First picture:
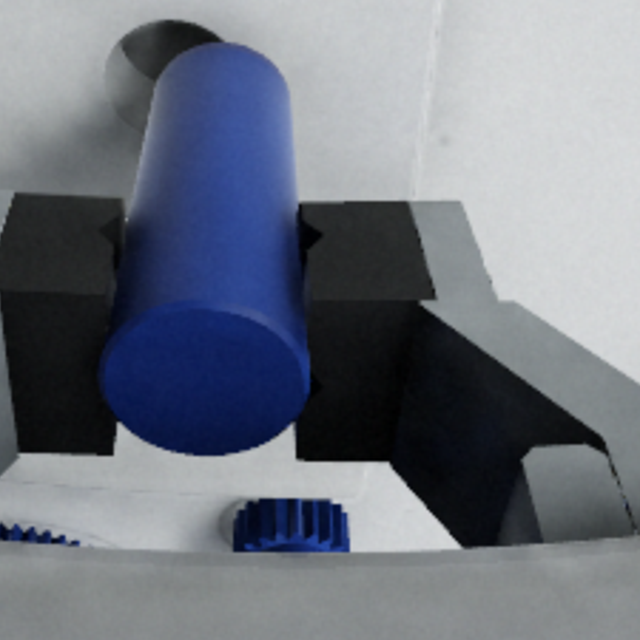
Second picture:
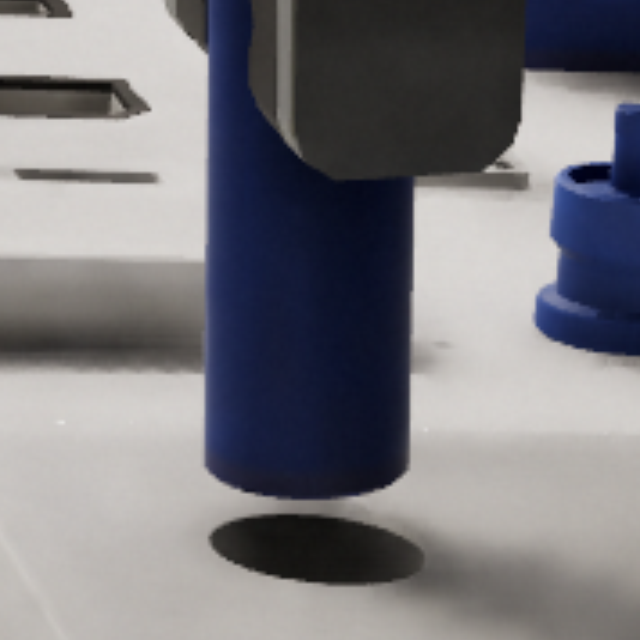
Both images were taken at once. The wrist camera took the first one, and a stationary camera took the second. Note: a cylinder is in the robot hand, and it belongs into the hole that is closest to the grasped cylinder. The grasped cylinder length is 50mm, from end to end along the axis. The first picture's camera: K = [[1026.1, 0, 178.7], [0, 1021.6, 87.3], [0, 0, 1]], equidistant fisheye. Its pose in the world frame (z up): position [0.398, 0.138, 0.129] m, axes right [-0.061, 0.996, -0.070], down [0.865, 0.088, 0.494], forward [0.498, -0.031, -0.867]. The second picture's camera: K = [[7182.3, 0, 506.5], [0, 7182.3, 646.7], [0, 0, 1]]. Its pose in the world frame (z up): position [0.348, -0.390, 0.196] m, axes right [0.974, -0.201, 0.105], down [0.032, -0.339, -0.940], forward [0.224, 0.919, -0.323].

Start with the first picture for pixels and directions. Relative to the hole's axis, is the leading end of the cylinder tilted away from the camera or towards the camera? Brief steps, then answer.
Leading end at [222, 104]
30 mm back along its center line: [213, 245]
If it were straight, that would be at [210, 266]
The difference has a component of 20.5 px towards the camera
At about 8.3 px/mm, that's 20.5 / 8.3 = 2.5 mm
Its rear end leans asin(2.5 / 30) = 5° that way, so its leading end points away from the camera
Answer: away
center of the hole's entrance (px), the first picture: [172, 82]
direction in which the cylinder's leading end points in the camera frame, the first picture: [0.06, -0.42, 0.90]
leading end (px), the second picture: [306, 469]
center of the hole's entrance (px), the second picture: [317, 548]
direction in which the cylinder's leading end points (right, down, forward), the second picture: [-0.02, 0.94, 0.34]
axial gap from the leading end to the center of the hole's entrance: 4.5 mm
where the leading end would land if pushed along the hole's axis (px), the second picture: [300, 522]
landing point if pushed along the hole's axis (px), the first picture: [223, 85]
